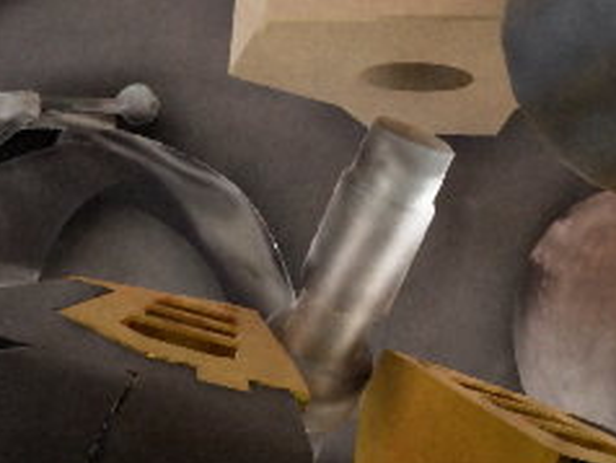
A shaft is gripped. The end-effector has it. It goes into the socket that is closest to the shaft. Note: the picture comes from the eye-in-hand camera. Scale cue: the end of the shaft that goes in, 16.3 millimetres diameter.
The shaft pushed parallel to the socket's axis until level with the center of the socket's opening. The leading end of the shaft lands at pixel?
[417, 75]
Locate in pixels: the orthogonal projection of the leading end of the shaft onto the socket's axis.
[413, 134]
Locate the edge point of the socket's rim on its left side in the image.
[357, 76]
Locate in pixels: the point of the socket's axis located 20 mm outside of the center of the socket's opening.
[411, 201]
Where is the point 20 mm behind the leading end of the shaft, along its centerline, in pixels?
[365, 243]
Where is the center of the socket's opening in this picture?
[415, 78]
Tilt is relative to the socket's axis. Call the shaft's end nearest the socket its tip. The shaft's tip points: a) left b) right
b
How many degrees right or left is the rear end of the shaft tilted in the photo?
22° left.
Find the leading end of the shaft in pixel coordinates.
[415, 133]
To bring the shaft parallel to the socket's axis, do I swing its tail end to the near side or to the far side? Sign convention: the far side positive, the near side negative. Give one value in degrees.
-19
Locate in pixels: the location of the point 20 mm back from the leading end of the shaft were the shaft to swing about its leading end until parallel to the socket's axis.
[410, 263]
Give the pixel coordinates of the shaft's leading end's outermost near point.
[409, 139]
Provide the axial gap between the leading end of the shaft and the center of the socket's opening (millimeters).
9.4 mm
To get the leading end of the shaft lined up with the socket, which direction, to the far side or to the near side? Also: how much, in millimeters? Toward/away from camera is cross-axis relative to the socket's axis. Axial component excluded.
far side, 1.8 mm
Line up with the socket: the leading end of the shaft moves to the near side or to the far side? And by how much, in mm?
far side, 1.8 mm
